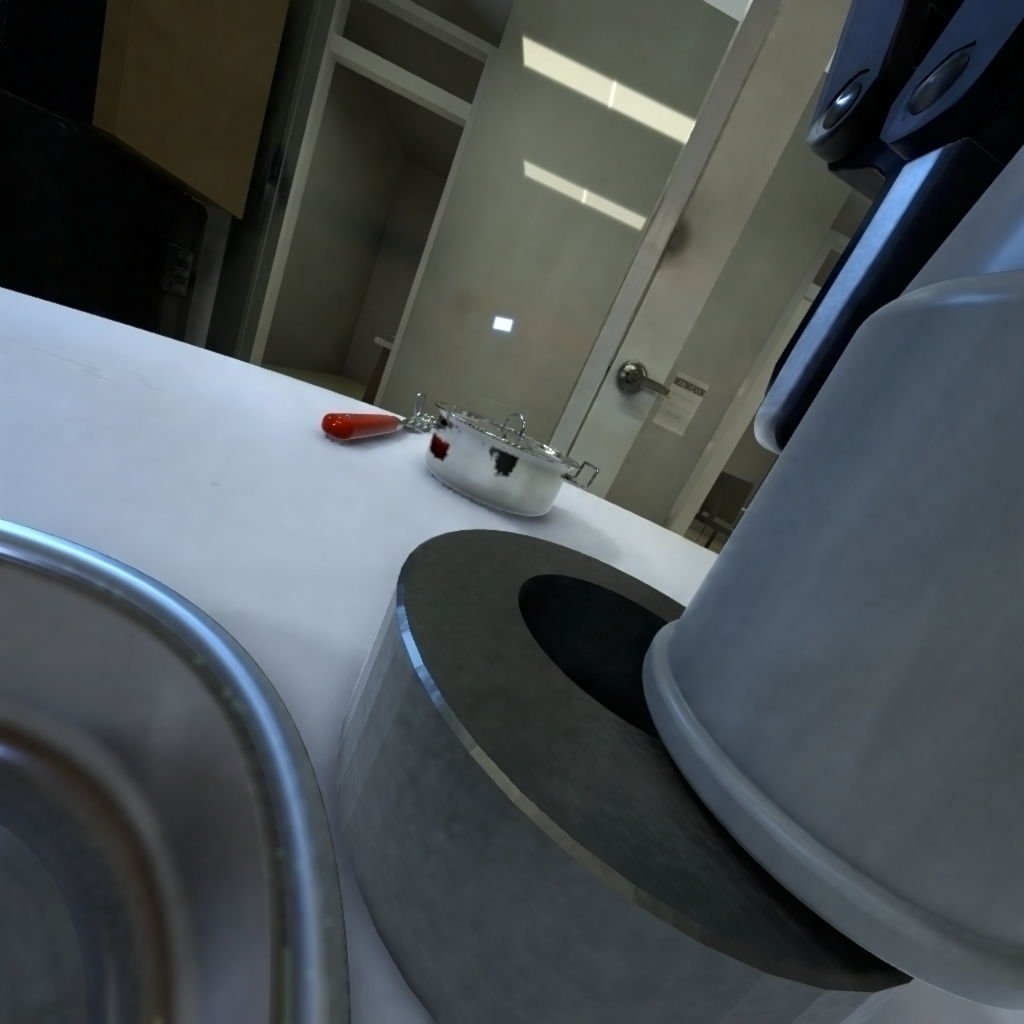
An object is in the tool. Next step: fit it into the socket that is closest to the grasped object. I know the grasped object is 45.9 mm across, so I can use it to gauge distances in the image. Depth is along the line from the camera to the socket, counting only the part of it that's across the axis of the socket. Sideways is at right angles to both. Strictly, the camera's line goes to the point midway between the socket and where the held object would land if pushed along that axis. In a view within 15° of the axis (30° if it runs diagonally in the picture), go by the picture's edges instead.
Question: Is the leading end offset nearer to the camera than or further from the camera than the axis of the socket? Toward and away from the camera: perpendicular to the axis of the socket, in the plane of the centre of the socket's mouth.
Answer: nearer

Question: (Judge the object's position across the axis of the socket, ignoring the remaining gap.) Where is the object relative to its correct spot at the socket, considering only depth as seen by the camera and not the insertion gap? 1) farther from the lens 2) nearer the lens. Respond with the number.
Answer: 2

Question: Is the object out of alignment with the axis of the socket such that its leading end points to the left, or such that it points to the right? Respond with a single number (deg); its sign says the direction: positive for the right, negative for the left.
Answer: 2.0

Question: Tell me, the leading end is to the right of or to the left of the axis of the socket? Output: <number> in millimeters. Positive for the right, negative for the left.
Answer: 27.0

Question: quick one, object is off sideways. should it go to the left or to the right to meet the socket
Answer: to the left

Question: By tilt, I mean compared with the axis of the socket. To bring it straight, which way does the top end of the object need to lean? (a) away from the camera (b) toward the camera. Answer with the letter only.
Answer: a

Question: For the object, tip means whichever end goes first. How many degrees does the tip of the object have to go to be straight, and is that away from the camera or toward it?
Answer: 8.6°, toward the camera

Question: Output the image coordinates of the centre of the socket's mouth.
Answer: (631, 644)

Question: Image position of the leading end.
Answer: (802, 755)

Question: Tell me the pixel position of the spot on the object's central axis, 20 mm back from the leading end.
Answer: (893, 641)

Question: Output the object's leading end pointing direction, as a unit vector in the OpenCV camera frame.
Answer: [-0.28, 0.89, 0.35]

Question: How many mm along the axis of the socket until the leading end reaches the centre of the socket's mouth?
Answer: 4.7 mm

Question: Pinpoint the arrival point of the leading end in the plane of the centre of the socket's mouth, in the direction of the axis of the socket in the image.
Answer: (782, 780)

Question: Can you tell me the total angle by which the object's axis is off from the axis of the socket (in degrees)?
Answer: 8.8
